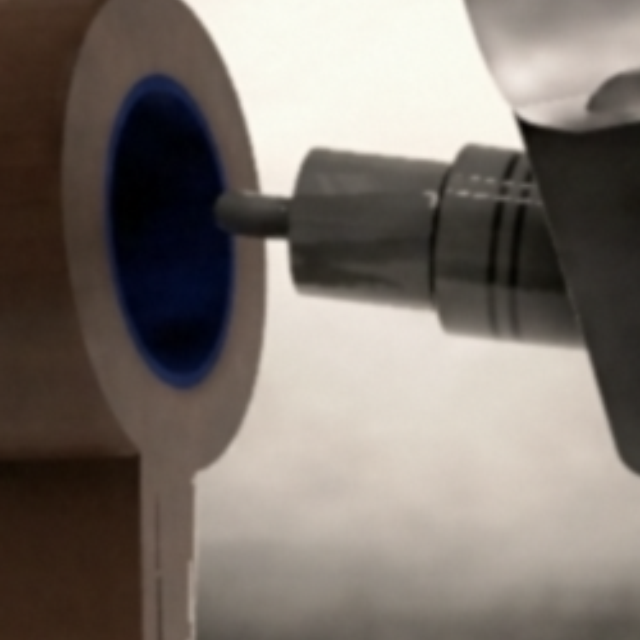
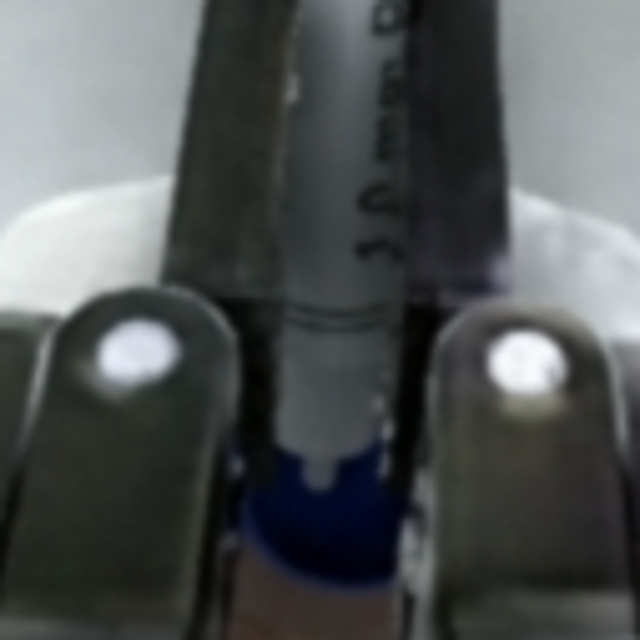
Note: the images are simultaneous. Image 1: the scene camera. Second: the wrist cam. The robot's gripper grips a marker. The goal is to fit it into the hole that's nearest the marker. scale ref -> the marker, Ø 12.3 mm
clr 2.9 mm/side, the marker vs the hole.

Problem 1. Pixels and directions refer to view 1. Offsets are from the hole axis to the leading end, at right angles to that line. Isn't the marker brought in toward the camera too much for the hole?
No
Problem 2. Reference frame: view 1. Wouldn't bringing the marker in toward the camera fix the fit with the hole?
Yes
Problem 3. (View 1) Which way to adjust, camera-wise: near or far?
Near.
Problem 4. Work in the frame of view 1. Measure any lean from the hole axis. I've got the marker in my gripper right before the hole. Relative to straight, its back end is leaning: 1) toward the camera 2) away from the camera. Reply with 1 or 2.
2
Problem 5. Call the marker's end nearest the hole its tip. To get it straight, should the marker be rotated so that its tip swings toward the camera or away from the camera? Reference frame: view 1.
Away from the camera
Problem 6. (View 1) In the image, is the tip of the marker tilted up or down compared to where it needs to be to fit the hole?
up
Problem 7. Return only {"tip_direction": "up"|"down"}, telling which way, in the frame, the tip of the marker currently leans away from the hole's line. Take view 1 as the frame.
{"tip_direction": "up"}
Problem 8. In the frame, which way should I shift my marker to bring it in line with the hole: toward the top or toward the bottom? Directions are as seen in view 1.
bottom
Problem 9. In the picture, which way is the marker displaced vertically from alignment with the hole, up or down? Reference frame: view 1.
Up
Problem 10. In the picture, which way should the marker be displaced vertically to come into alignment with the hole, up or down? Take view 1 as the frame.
Down
